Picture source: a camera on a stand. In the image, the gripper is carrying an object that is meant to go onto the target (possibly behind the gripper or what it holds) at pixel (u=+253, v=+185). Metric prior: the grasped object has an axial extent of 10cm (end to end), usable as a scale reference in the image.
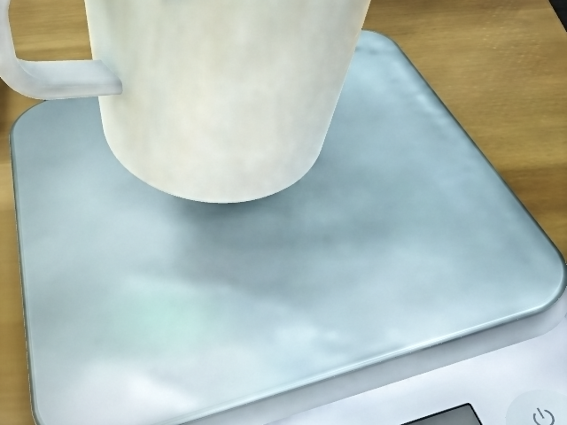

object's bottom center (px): (214, 125)
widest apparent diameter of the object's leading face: 218 px
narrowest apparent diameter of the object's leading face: 145 px
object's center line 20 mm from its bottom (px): (219, 71)
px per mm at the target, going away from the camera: 2.1
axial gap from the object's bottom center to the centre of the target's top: 26.3 mm
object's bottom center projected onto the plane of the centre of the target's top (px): (225, 189)

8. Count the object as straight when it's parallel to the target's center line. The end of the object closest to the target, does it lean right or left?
It leans left.

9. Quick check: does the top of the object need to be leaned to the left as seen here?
Yes.

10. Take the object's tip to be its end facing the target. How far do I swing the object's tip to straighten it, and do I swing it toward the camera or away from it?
4°, toward the camera
